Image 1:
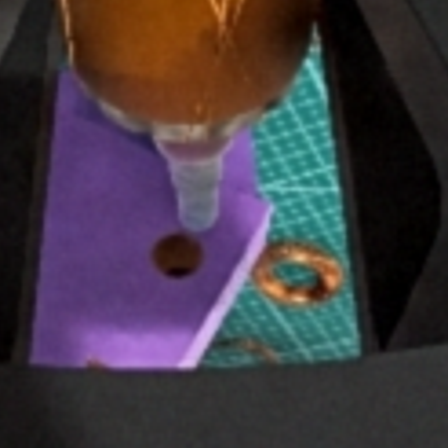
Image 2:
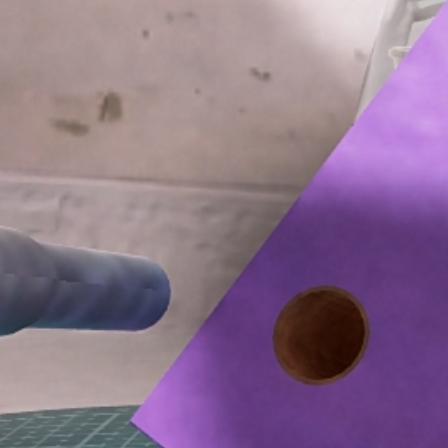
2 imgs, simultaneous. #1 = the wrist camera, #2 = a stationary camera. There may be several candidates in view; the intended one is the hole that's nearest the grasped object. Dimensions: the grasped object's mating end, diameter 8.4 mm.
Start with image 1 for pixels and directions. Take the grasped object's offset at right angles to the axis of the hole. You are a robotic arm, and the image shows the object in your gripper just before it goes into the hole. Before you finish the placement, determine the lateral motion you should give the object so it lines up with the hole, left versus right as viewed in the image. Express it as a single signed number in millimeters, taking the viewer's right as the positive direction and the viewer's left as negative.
-4 mm

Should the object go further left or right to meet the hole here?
left

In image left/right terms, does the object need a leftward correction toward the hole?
Yes

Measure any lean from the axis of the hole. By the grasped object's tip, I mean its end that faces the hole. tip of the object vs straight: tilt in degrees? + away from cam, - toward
-8°

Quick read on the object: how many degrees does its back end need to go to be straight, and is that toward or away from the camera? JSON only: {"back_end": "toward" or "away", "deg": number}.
{"back_end": "toward", "deg": 8}

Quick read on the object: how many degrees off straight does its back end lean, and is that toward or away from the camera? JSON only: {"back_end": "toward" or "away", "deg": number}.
{"back_end": "away", "deg": 8}
